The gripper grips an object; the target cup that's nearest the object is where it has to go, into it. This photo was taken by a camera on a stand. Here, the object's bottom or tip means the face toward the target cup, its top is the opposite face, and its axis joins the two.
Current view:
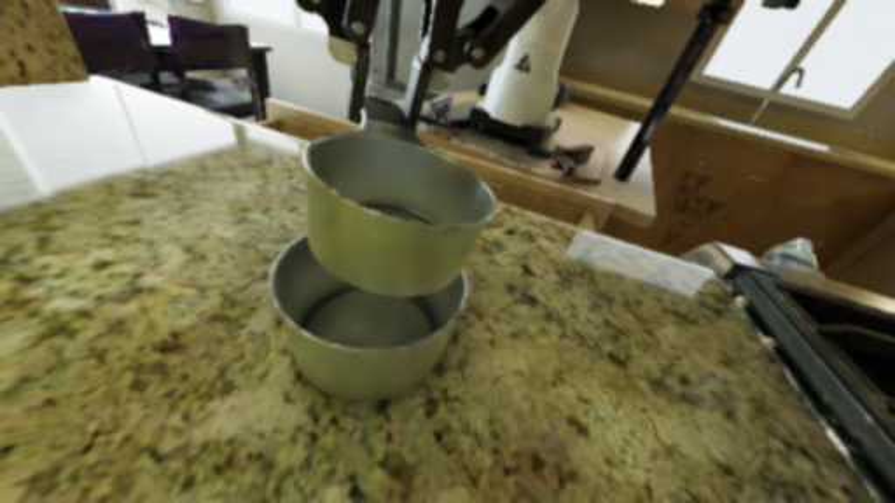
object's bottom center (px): (390, 243)
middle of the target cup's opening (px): (376, 270)
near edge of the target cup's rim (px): (367, 348)
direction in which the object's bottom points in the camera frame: [-0.30, 0.78, 0.55]
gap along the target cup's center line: 15.1 mm
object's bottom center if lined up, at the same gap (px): (379, 244)
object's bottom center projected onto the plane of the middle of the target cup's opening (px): (387, 269)
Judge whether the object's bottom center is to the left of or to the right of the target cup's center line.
right
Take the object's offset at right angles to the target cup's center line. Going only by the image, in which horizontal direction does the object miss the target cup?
Rightward
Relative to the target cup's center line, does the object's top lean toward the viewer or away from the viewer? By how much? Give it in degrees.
away, 1°
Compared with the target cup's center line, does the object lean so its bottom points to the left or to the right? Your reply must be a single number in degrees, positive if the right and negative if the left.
-6
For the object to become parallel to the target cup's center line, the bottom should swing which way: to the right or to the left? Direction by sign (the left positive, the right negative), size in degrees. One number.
-6
